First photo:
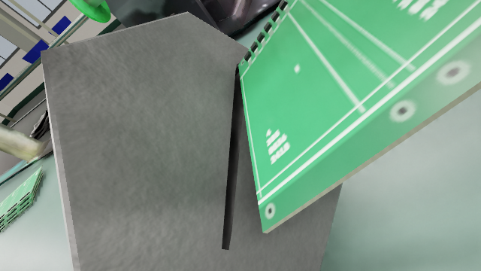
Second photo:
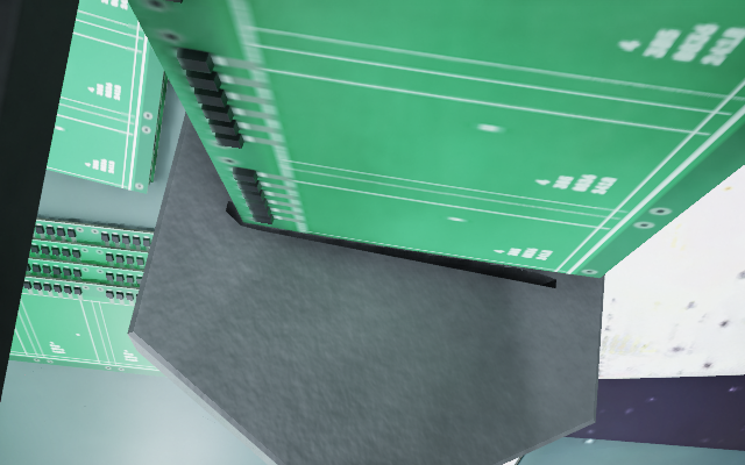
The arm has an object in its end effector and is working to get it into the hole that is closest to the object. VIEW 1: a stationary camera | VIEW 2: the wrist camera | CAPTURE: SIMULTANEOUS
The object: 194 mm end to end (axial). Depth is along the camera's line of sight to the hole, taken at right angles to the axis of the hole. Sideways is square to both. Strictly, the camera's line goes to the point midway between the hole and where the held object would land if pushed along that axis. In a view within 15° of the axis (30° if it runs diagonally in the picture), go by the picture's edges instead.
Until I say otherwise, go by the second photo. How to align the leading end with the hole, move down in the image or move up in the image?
up

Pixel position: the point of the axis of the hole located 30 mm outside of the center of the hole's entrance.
[445, 212]

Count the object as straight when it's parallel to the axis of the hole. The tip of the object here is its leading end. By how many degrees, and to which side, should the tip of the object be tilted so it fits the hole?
15° to the left

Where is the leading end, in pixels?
[419, 248]

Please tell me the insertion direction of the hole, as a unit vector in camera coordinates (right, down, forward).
[-0.26, 0.24, 0.93]

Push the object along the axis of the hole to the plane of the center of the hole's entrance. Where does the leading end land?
[404, 258]

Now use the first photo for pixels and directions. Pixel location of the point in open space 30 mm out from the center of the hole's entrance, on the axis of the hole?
[290, 85]

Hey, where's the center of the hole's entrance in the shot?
[237, 132]

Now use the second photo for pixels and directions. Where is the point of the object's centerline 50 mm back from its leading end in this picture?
[442, 156]

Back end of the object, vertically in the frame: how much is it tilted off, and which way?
3°, up

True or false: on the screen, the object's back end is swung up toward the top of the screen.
True

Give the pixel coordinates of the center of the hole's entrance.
[400, 246]

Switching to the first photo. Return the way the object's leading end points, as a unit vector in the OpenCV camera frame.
[-0.55, 0.64, 0.54]

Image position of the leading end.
[247, 118]

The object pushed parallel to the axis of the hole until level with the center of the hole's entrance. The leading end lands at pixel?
[230, 132]

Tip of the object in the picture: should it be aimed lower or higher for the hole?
higher

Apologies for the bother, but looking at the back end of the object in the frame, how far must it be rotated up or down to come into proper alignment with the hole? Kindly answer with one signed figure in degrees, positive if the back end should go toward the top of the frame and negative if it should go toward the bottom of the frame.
-8°
